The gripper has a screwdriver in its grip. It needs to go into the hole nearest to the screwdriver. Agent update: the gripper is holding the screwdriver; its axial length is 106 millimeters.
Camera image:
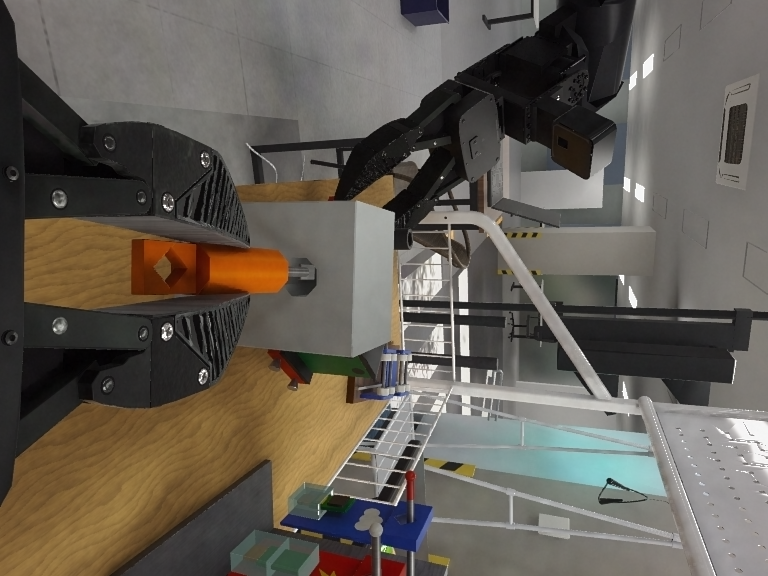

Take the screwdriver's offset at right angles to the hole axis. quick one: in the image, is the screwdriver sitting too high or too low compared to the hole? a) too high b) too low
a

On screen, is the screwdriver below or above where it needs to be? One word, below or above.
above

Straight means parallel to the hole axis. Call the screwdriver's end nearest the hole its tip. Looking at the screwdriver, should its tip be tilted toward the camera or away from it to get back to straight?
away

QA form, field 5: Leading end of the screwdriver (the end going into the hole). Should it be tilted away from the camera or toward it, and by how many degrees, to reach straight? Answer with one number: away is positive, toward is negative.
4.0°

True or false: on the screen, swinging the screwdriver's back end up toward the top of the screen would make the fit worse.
True

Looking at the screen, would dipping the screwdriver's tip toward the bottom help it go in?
No

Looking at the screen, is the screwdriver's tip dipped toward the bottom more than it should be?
Yes

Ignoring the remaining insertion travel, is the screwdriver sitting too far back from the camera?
No.
